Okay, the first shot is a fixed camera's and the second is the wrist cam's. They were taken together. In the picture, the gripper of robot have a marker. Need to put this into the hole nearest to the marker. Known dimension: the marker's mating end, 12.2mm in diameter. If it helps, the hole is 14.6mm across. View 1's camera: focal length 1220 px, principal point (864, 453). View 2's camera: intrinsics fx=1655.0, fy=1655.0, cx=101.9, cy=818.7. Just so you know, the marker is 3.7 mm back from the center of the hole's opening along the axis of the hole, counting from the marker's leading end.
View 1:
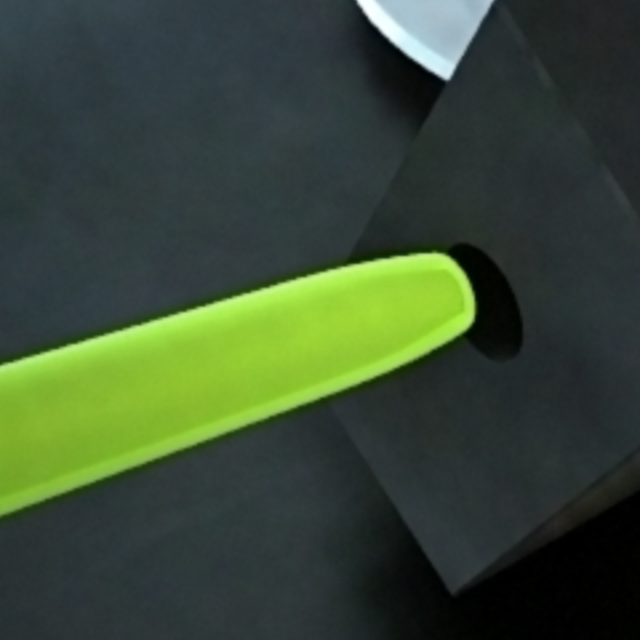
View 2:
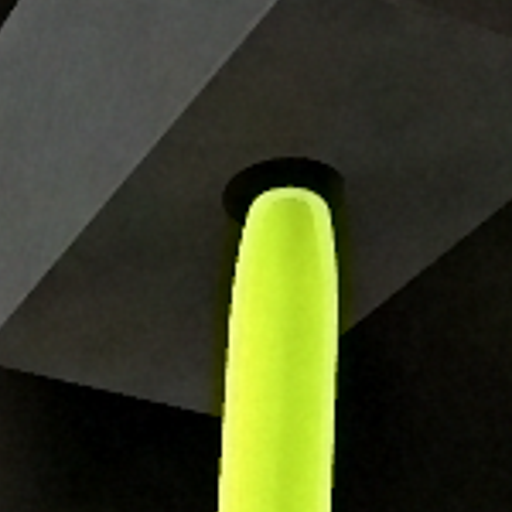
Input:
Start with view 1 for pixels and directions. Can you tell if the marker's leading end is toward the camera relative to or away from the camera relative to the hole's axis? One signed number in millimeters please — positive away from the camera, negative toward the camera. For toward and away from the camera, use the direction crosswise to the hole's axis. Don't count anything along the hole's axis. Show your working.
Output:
View 1: leading end at (457, 289), hole at (481, 304)
View 2: leading end at (289, 205), hole at (284, 195)
Let g be the gap along the axis, d the offset away from view 1's camera, and s the offset downward in view 1
s ≈ -2.5 mm
In view 1 it looks 1.8 mm out along the axis: 0.87 g + 0.5 d = 1.8
In view 2 it looks 0.5 mm across the axis (right is positive): -0.77 d + 0.64 s = 0.5
Solving: g = 3.6 mm, d = -2.7 mm
Final answer: -2.7
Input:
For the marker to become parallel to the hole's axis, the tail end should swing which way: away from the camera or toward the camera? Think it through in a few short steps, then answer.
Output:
Leading end at (457, 289)
30 mm back along its center line: (181, 380)
If it were straight, that would be at (192, 390)
The difference has a component of 7.2 px away from the camera
At about 3.5 px/mm, that's 7.2 / 3.5 = 2.1 mm
Its tail end leans asin(2.1 / 30) = 4° that way, so its leading end points toward the camera
Final answer: toward
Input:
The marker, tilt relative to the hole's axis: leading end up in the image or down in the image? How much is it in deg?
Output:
down, 2 degrees
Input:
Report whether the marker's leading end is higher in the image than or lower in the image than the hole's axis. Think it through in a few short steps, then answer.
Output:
Leading end at (457, 289), hole at (481, 304)
Gap along the axis ≈ 3.7 mm
Pushed straight in, it lands at (484, 279)
Its miss has a component of 22.0 px up in the image
Scale that way ≈ 8.93 px/mm
Offset = 22.0 / 8.93 = 2.5 mm
Final answer: higher
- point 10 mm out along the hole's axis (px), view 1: (407, 333)
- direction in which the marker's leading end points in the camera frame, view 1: [0.68, -0.38, 0.63]
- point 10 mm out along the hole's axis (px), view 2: (287, 272)
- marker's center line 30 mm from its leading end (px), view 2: (276, 450)
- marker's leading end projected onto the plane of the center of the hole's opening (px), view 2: (288, 176)
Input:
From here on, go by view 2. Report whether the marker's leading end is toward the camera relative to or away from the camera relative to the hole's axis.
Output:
toward
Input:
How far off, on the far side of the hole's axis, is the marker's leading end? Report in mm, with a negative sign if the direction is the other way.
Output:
-3.6
